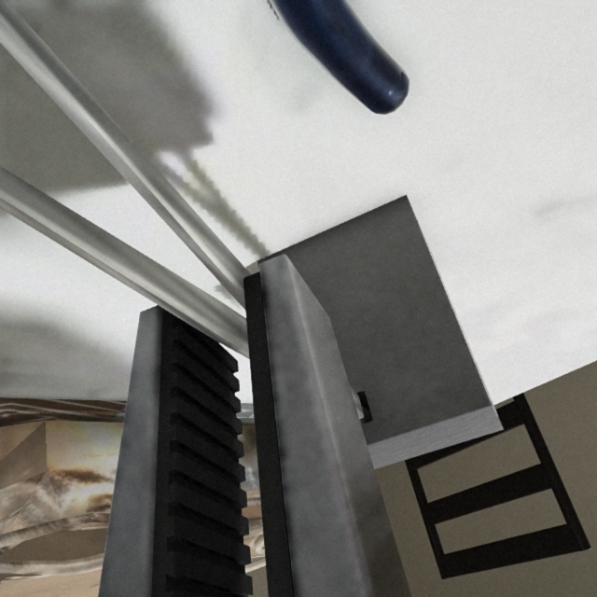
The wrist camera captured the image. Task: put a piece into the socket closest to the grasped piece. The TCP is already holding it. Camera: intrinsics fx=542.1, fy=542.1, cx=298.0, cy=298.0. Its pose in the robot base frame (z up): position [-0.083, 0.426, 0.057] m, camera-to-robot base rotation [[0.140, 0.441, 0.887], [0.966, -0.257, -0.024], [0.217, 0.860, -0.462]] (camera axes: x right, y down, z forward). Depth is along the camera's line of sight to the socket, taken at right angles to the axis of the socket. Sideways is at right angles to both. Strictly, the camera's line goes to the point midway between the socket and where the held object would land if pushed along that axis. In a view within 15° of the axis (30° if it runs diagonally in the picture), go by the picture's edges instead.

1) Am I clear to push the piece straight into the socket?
Not yet. Swing the piece's back end 3.2 deg down in the image and 3.1 deg towards the camera, pivoting on its leading end. Then push it straight in.

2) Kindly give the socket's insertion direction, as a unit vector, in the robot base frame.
[0.96, 0.27, 0.00]

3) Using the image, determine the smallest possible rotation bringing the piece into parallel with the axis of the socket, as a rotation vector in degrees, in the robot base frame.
[-1, 4, 0]

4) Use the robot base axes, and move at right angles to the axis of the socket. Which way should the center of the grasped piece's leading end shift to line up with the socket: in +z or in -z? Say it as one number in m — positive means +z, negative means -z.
-0.0004

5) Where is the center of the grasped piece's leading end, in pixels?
[357, 408]

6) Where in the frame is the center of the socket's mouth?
[359, 408]

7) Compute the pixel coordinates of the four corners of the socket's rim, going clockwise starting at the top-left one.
[346, 396], [364, 390], [373, 420], [355, 426]

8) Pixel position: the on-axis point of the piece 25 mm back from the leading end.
[323, 380]

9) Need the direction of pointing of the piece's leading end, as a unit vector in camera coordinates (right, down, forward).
[0.41, 0.42, 0.81]

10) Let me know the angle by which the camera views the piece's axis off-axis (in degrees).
23.7

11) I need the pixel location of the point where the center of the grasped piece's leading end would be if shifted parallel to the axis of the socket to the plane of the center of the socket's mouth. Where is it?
[359, 409]
